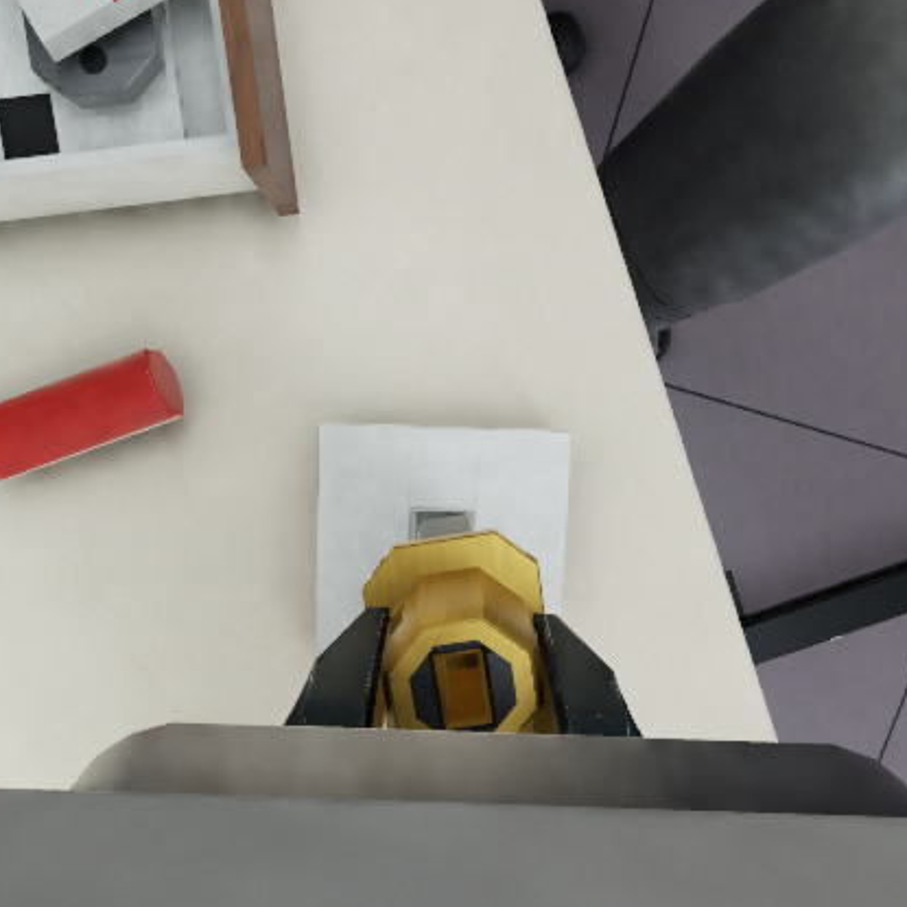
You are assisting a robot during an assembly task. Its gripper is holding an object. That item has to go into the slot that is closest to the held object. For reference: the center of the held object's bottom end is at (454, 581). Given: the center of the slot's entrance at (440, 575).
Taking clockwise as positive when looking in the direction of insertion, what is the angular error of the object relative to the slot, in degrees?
-11°

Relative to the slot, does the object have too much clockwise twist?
No.

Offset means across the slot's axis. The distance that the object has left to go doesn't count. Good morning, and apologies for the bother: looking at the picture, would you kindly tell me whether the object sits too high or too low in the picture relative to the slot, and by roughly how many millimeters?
Too high, by 4 mm

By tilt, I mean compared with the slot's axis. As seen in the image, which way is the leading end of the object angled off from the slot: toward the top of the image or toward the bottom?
top

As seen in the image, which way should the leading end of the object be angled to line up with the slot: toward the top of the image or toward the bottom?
bottom
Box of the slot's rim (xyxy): [407, 508, 473, 641]
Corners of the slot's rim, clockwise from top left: (410, 508), (473, 510), (468, 641), (407, 639)
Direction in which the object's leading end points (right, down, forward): [0.01, -0.28, 0.96]

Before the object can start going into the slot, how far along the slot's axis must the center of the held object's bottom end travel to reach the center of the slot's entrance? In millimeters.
Unclear from nearly end-on: roughly 18 to 40 mm. A look from the side would settle it.
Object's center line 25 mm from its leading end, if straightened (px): (457, 607)
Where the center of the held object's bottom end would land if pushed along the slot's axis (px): (452, 558)
